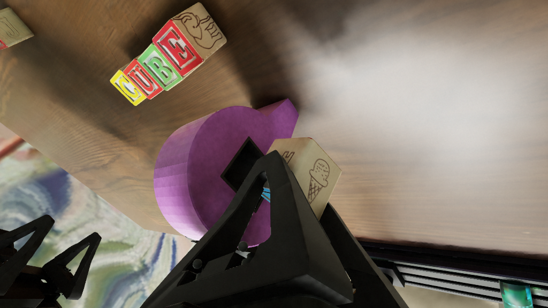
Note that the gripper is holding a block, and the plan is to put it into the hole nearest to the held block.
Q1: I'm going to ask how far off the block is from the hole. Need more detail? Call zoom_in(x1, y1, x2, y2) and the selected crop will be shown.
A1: zoom_in(200, 90, 370, 260)
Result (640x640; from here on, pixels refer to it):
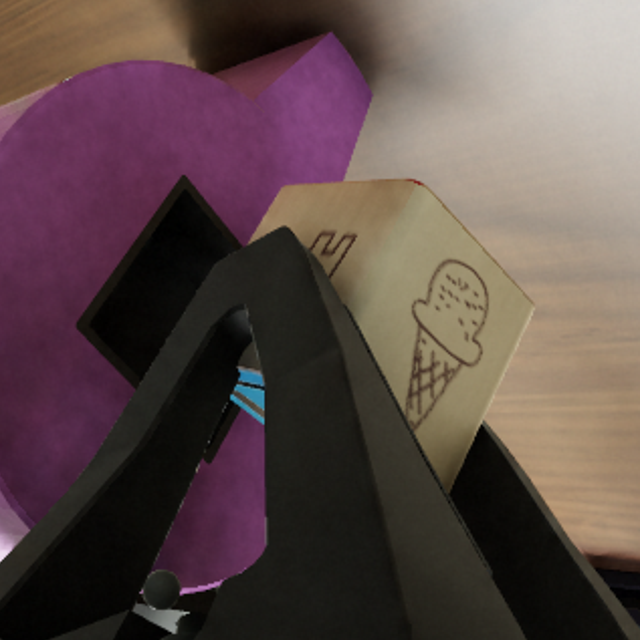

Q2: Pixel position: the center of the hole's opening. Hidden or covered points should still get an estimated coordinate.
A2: [196, 317]

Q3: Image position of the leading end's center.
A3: [292, 324]

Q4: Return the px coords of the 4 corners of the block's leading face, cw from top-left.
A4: [277, 184], [393, 296], [307, 459], [173, 356]

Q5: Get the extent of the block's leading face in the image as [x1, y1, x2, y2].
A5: [173, 184, 393, 459]

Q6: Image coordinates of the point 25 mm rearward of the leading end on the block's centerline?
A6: [411, 339]

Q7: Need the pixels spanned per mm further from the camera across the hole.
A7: 4.5

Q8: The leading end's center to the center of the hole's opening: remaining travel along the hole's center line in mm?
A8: 21.5 mm

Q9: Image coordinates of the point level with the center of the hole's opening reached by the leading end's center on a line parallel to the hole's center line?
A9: [196, 334]

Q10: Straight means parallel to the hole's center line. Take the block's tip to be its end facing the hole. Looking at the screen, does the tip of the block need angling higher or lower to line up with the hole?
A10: Lower

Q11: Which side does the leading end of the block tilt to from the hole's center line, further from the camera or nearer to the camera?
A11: Further

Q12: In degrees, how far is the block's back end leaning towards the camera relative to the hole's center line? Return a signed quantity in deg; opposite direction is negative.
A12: 10.4

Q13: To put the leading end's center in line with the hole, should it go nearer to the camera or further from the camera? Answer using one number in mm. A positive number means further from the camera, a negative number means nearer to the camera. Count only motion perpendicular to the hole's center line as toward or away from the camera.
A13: 0.3

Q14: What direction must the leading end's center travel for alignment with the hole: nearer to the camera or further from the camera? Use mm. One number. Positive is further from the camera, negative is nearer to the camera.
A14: 0.3

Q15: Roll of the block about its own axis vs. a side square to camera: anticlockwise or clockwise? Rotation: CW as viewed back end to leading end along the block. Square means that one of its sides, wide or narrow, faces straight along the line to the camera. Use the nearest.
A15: Clockwise

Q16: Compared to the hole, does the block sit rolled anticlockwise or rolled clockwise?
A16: Anticlockwise

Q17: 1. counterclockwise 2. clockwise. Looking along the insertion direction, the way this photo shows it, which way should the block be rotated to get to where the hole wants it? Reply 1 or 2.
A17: 2

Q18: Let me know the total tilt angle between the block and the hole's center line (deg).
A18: 13.1°
